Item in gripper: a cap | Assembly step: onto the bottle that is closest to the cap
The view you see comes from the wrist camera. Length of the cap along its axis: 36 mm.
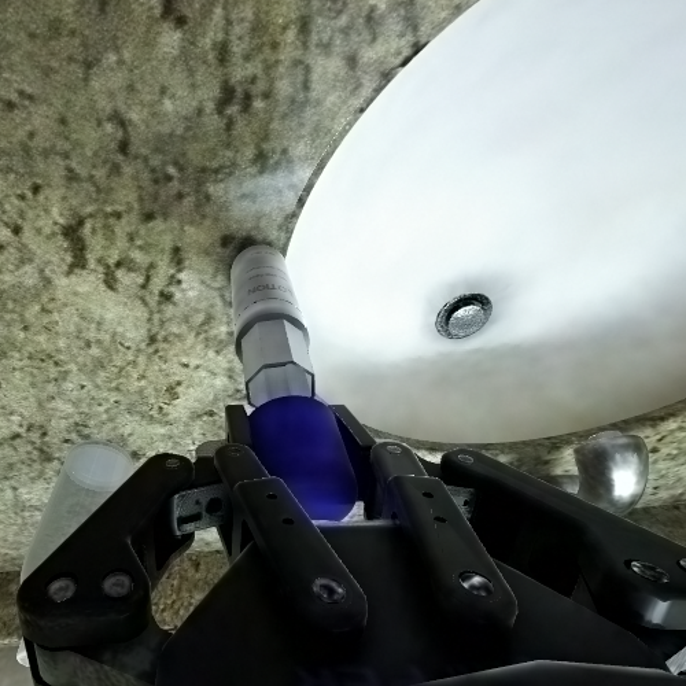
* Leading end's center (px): (288, 431)
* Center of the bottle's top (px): (280, 390)
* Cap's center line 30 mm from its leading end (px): (303, 495)
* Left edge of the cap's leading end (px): (242, 440)
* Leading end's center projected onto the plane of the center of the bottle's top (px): (282, 398)
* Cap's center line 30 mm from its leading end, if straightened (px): (301, 496)
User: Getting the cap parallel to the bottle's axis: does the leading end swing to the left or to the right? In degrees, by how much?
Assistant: Right, 1 deg
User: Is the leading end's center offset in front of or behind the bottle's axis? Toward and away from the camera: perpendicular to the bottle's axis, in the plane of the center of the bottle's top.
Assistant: Behind
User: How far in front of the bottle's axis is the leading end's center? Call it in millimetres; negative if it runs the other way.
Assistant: -4.7
